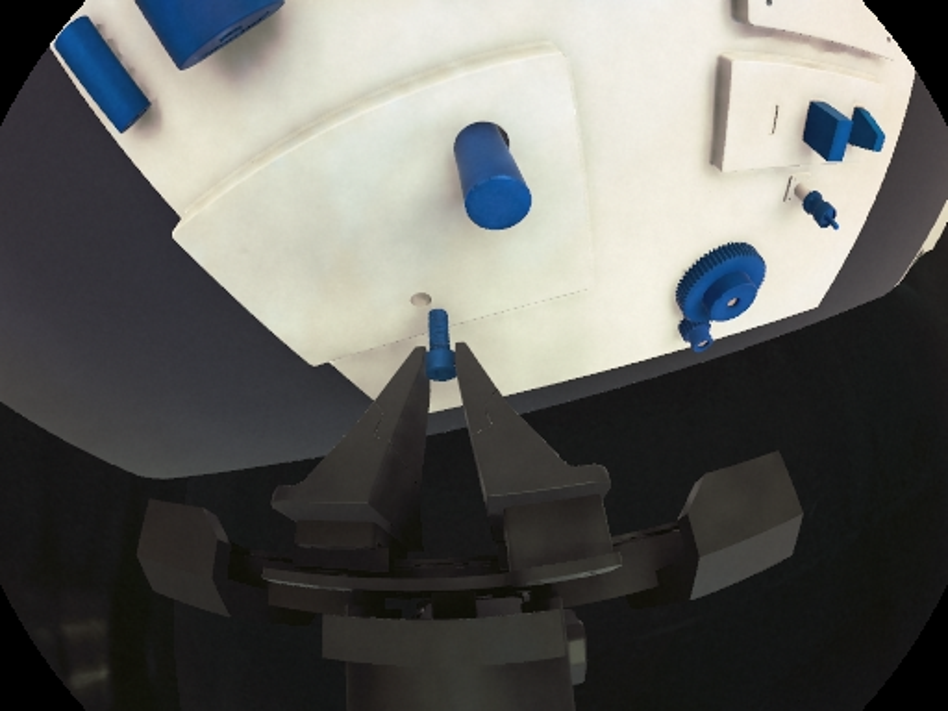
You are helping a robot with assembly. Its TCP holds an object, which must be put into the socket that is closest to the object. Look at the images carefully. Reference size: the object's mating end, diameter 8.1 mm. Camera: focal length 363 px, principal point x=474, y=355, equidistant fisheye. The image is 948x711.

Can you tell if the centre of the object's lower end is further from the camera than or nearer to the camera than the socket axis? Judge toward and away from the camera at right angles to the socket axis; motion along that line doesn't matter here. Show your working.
Leading end at x=438, y=313, socket at x=420, y=300
Gap along the axis ≈ 10.3 mm
Pushed straight in, it lands at x=436, y=295
Its miss has a component of 3.9 px nearer to the camera
Scale that way ≈ 1.58 px/mm
Offset = 3.9 / 1.58 = 2.5 mm
Answer: nearer
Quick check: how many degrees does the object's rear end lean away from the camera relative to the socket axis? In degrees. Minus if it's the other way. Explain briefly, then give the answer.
Leading end at x=438, y=313
20 mm back along its center line: x=441, y=355
If it were straight, that would be at x=441, y=354
The difference has a component of 1.7 px further from the camera
At about 1.48 px/mm, that's 1.7 / 1.48 = 1.1 mm
Its rear end leans asin(1.1 / 20) = 3° that way, so its leading end points nearer to the camera
Answer: 3
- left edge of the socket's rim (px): x=410, y=301
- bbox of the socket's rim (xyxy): [410, 293, 431, 307]
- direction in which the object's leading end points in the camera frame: [-0.11, -0.86, 0.50]
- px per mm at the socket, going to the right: 2.3
